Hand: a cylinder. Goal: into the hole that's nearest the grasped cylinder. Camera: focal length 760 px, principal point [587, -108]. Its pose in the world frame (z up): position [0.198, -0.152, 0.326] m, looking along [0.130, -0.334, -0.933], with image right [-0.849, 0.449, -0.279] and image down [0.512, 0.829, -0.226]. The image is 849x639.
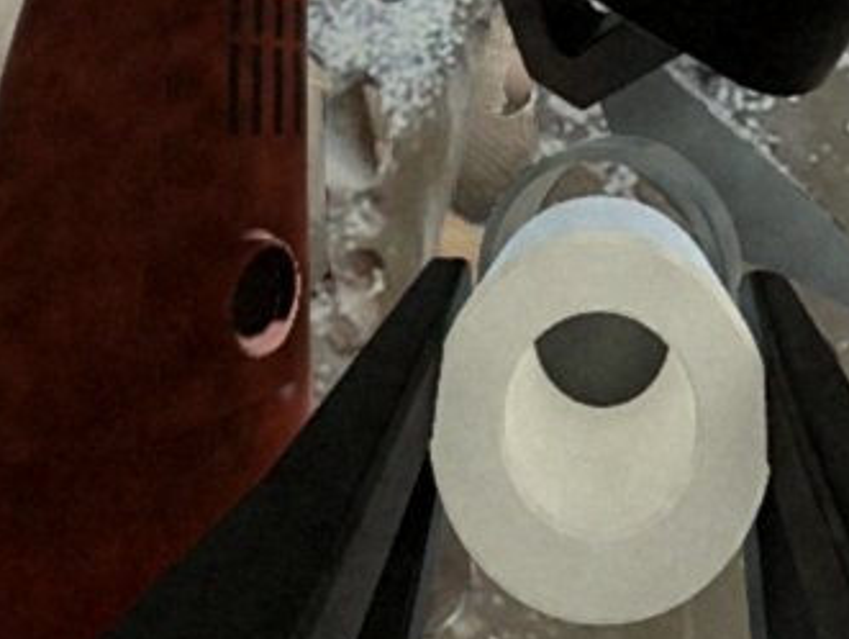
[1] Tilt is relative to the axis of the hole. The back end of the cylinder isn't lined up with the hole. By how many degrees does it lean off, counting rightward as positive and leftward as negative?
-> +14.8°
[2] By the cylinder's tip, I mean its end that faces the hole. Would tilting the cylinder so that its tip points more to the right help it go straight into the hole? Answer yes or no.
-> yes
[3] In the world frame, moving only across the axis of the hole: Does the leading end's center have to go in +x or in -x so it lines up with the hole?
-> +x
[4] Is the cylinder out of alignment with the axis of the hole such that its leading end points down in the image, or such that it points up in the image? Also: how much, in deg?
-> 1.6° down
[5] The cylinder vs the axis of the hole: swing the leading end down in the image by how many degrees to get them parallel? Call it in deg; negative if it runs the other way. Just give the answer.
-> -1.6
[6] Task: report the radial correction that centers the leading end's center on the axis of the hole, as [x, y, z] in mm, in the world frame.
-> [1.0, -4.7, 0.0]
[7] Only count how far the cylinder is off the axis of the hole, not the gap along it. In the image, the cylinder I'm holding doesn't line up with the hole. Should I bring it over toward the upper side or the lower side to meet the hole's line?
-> upper
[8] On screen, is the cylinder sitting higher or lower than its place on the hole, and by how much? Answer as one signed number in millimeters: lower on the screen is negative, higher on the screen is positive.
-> -3.6 mm
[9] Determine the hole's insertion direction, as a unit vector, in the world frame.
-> [0.00, 0.00, -1.00]
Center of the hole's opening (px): [595, 281]
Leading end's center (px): [601, 326]
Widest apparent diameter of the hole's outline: 254 px
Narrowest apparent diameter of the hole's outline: 218 px
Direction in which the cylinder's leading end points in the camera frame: [0.02, 0.26, 0.96]
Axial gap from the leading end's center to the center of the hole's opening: 8.1 mm
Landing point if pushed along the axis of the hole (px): [615, 310]
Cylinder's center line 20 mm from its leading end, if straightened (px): [556, 379]
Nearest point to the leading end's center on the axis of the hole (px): [580, 296]
